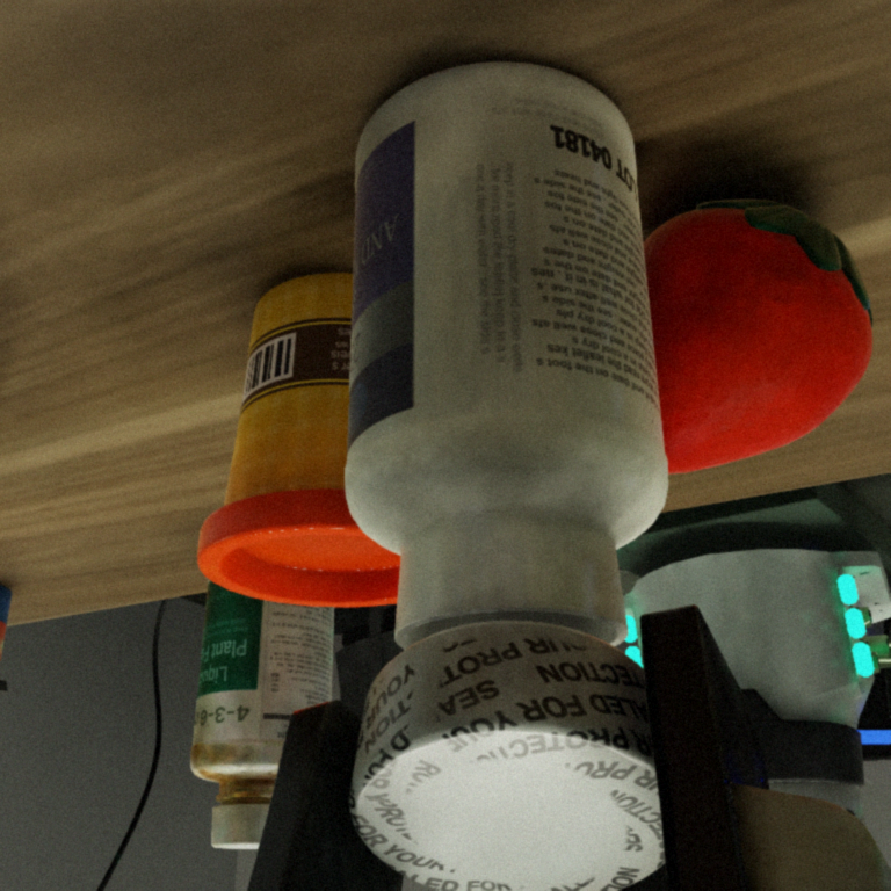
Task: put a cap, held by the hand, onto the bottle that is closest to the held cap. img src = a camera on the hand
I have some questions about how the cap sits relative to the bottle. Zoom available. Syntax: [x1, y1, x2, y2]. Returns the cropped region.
[210, 461, 640, 891]
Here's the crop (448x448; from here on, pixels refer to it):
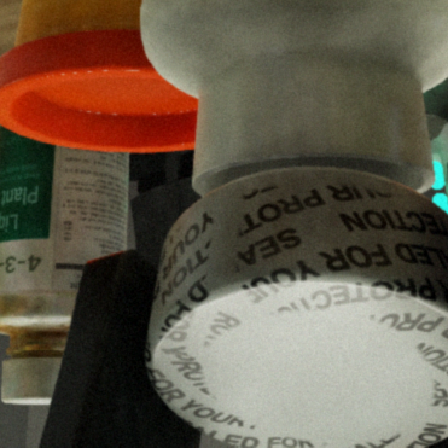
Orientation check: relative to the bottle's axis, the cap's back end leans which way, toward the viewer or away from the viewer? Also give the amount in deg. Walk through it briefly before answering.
If it were straight, the cap would be seen about 80° from end-on
It's seen about 53° from end-on
Its back end leans 80 - 53 = 27° toward the viewer, so its leading end points away from the viewer
Answer: toward, 27°
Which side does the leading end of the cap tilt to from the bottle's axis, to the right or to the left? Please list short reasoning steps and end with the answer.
Leading end at [315, 261]
10 mm back along its center line: [315, 331]
If it were straight, that would be at [318, 345]
The difference has a component of 2.3 px to the left
At about 8.38 px/mm, that's 2.3 / 8.38 = 0.3 mm
Its back end leans asin(0.3 / 10) = 2° that way, so its leading end points to the right
Answer: right
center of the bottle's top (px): [313, 186]
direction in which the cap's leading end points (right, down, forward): [0.05, -0.63, 0.77]
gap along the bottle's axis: 10.0 mm
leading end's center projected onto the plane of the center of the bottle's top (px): [312, 182]
